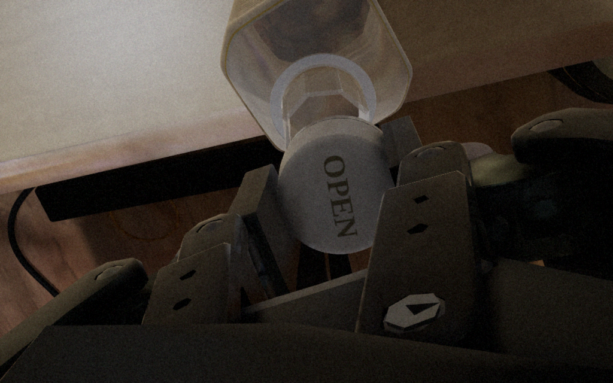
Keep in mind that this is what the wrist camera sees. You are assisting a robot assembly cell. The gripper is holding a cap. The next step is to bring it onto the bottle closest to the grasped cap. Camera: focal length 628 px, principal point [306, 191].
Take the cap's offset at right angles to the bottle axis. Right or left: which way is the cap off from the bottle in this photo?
It's off to the right.

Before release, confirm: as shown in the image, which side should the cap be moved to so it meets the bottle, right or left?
Left

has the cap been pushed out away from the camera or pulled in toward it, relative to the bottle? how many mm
pushed out away from the camera, 5.4 mm

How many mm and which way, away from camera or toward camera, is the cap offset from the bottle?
5.4 mm away from the camera.

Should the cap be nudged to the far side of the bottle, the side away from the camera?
No

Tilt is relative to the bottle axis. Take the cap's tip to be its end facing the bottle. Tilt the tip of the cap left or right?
Left

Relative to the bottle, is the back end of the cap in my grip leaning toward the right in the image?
No

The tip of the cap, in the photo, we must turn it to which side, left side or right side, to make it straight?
left

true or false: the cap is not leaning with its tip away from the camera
false

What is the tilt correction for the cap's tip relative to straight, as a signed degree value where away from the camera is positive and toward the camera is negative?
-12°
